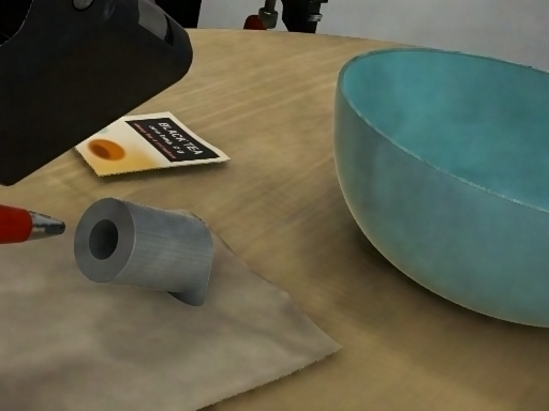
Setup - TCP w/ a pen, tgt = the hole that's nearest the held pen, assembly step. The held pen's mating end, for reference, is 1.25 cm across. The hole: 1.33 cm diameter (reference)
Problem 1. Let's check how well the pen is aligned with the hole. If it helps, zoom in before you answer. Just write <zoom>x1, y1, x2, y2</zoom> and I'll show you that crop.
<zoom>0, 160, 160, 320</zoom>
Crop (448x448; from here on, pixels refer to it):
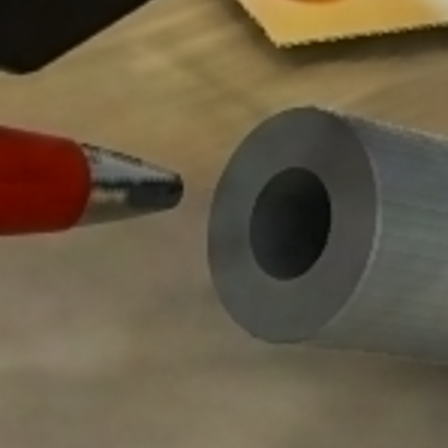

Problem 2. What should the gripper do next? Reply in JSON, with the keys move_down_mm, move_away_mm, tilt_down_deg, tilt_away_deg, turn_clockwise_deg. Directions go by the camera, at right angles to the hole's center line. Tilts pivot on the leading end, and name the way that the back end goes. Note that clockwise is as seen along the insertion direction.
{"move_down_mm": 1.4, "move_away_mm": -6.1, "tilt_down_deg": -6, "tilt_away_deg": -2, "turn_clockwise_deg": 0}

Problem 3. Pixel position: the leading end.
(174, 189)

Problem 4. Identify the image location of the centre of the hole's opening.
(289, 223)

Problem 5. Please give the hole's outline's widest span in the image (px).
114 px

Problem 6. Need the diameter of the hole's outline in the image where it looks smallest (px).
80 px

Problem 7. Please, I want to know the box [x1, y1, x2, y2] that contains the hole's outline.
[249, 167, 331, 280]

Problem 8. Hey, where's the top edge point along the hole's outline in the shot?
(301, 167)

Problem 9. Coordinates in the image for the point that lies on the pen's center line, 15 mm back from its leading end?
(62, 184)

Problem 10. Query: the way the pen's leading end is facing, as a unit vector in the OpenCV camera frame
[0.60, 0.06, 0.80]

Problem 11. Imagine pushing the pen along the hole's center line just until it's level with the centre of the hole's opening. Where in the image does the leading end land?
(256, 205)
